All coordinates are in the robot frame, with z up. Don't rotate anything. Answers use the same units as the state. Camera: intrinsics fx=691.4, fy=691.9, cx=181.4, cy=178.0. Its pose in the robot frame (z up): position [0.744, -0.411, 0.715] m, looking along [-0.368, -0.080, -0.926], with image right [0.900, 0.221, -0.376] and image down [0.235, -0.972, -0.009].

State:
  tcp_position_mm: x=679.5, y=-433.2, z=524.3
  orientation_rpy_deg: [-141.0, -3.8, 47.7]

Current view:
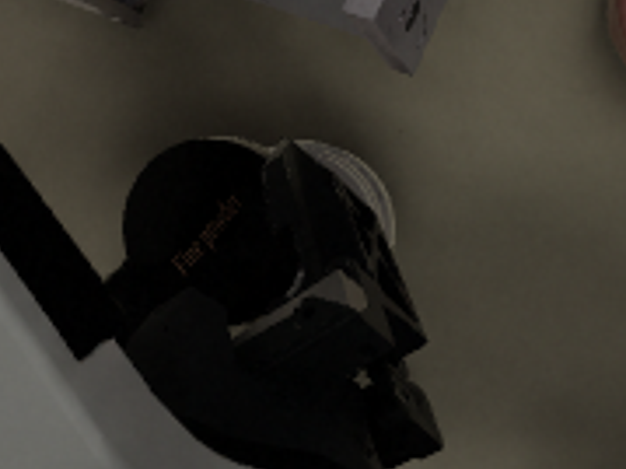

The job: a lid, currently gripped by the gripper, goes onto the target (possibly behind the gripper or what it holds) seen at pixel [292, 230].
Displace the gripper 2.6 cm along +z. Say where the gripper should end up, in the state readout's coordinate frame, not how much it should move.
x=679.5, y=-433.2, z=550.3
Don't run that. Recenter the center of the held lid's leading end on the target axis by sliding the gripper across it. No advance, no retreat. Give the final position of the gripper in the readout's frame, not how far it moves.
x=698.4, y=-429.3, z=524.3
